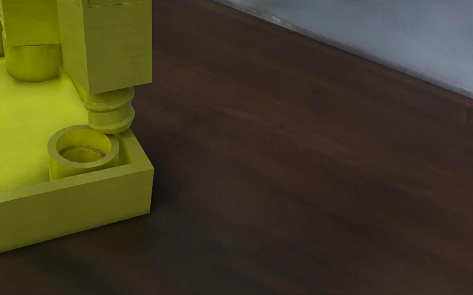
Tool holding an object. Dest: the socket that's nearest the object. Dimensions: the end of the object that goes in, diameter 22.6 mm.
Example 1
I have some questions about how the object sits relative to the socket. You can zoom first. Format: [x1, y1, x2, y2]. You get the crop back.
[0, 0, 280, 280]
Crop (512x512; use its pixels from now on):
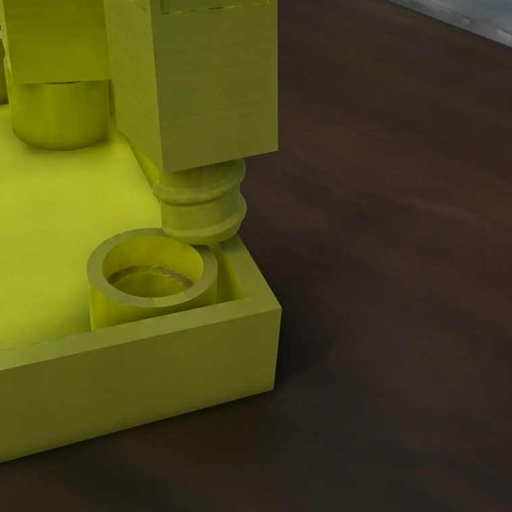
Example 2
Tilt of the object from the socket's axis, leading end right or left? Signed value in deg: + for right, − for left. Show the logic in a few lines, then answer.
Leading end at (201, 226)
50 mm back along its center line: (191, 42)
If it were straight, that would be at (205, 55)
The difference has a component of 14.3 px left
At about 4.42 px/mm, that's 14.3 / 4.42 = 3.2 mm
Its tail end leans asin(3.2 / 50) = 4° that way, so its leading end points right
Answer: 4
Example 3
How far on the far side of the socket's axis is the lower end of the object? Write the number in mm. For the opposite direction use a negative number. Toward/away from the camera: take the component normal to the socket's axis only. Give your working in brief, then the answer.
Leading end at (201, 226), socket at (153, 265)
Gap along the axis ≈ 4.0 mm
Pushed straight in, it lands at (201, 238)
Its miss has a component of 27.7 px to the far side
Scale that way ≈ 2.38 px/mm
Offset = 27.7 / 2.38 = 11.6 mm
Answer: 11.6
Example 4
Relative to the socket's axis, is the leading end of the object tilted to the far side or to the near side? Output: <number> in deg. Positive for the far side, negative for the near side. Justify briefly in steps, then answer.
If it were straight, the object would be seen about 53° from end-on
It's seen about 61° from end-on
Its tail end leans 61 - 53 = 8° to the far side, so its leading end points to the near side
Answer: -8
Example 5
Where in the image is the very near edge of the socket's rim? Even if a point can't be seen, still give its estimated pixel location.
(152, 298)
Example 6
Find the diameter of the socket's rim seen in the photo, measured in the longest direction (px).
101 px
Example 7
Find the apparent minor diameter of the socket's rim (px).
62 px
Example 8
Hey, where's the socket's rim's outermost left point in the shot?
(101, 265)
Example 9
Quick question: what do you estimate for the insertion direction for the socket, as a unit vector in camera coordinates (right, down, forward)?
[-0.18, 0.77, 0.62]
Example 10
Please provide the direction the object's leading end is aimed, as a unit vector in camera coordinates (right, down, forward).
[-0.09, 0.85, 0.53]
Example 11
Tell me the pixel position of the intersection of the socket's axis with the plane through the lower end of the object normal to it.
(153, 253)
